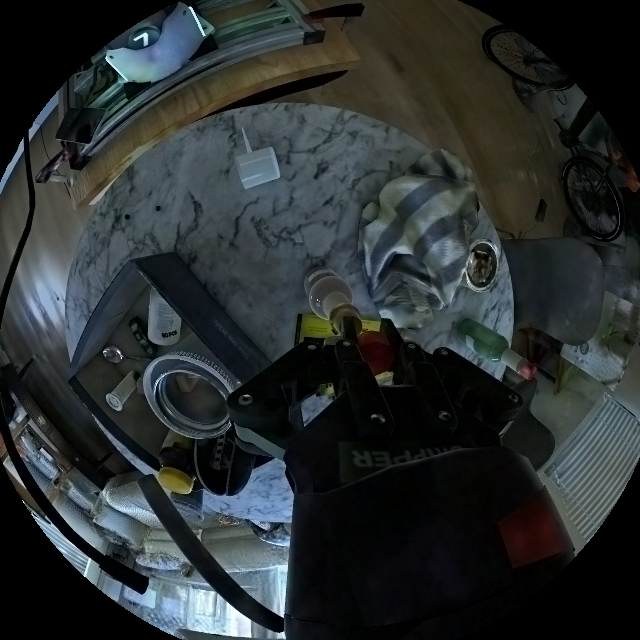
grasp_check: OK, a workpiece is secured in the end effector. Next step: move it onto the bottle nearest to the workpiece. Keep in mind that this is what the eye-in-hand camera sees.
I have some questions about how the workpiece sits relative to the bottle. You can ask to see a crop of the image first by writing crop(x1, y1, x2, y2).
crop(300, 290, 400, 390)
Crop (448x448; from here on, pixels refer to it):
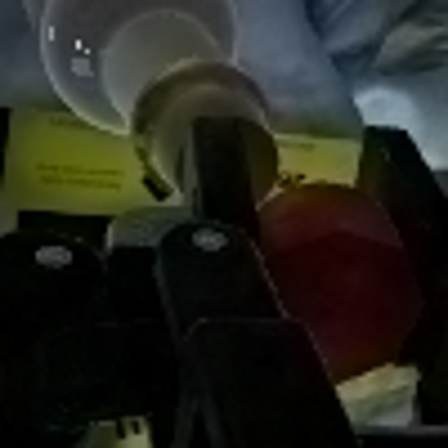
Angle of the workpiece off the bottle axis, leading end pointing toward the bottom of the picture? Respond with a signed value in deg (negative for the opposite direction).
-3
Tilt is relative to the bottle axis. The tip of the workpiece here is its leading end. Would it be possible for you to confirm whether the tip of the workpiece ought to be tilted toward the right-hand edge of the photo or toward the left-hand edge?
It ought to be tilted toward the left-hand edge.
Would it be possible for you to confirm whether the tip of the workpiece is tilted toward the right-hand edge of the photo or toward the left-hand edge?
It is tilted toward the right-hand edge.
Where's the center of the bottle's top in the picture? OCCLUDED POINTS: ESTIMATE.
(228, 168)
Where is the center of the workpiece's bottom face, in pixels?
(316, 257)
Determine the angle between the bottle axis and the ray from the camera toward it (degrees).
26
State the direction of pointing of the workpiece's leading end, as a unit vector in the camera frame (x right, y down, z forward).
[0.01, -0.38, 0.92]
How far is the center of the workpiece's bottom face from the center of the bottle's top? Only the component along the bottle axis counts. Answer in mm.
34 mm
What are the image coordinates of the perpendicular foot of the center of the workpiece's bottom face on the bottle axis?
(286, 257)
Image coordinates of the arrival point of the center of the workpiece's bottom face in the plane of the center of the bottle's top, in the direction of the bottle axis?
(254, 169)
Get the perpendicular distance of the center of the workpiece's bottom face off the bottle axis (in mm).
5
